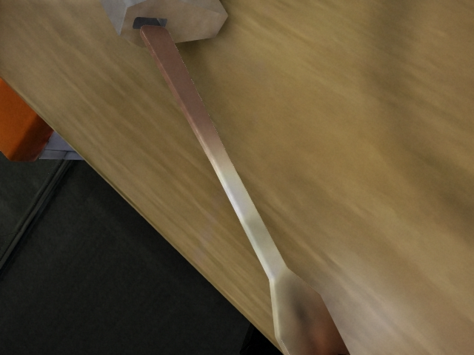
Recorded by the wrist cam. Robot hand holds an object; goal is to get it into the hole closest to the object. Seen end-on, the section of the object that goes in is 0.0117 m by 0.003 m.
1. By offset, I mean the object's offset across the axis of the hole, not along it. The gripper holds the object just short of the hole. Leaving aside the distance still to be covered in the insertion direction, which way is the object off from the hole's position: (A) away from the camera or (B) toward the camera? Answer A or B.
B
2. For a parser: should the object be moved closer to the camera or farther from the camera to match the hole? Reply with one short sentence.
It should be moved farther from the camera.
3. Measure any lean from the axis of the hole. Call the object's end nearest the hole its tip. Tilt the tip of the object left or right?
Left
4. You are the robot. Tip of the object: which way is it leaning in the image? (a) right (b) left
a
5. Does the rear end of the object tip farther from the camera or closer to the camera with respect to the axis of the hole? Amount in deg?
Closer, 2°
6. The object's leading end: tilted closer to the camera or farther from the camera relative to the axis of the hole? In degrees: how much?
Farther, 2°
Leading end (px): (151, 27)
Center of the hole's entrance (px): (150, 23)
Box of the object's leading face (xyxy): [137, 23, 165, 31]
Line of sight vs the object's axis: 51°
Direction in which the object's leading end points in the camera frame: [-0.46, -0.88, 0.12]
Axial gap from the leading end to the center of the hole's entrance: 2.9 mm
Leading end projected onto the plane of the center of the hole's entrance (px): (148, 21)
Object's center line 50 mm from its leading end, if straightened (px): (214, 137)
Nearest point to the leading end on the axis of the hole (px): (153, 29)
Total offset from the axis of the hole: 1.5 mm
